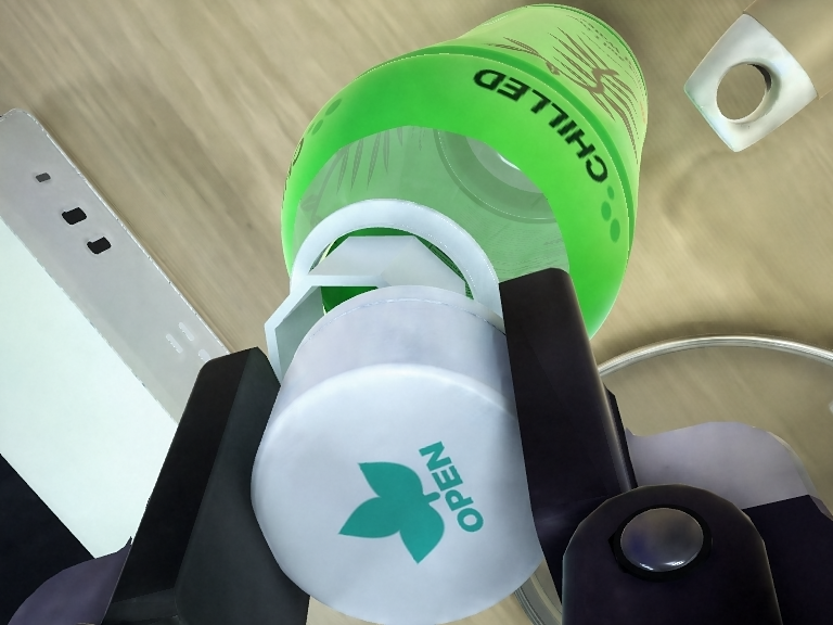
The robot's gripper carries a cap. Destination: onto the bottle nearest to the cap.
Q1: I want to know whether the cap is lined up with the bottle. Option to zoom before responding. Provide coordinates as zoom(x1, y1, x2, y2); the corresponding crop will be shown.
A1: zoom(100, 105, 620, 625)
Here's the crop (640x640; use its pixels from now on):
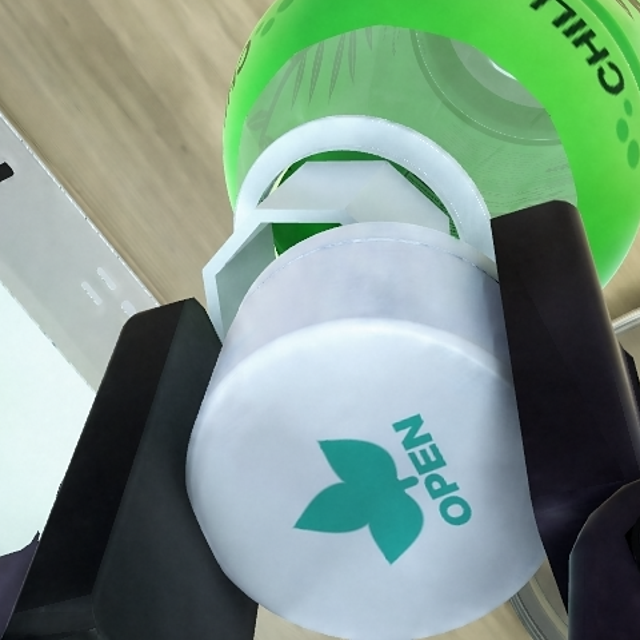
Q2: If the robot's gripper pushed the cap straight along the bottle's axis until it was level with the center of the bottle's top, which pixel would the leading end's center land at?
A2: (407, 329)
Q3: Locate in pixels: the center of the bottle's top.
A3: (311, 314)
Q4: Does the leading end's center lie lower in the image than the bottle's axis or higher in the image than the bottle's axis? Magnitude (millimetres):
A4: 0.5 mm lower
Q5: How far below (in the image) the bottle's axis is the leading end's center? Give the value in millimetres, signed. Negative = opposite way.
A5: 0.5
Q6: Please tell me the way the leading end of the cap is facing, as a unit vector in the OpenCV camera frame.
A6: [0.04, -0.38, 0.92]
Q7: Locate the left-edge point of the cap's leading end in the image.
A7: (229, 364)
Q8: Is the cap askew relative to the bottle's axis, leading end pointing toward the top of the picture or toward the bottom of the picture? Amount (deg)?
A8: 1° up
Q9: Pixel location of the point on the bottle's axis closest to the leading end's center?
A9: (284, 350)
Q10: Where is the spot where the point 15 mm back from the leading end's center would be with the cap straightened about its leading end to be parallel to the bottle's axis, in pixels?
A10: (341, 450)
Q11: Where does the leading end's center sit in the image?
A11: (386, 367)
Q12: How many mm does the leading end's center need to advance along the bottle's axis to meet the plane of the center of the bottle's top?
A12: 8.3 mm
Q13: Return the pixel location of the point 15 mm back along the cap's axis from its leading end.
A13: (378, 455)
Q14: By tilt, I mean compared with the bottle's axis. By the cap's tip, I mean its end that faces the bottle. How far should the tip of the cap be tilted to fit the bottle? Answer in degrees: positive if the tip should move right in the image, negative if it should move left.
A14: +12°
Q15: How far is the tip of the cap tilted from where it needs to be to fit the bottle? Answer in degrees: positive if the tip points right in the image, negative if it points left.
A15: -12°
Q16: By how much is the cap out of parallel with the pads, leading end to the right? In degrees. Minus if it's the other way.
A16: -1
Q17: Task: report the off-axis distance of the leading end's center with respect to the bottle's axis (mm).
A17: 10.2
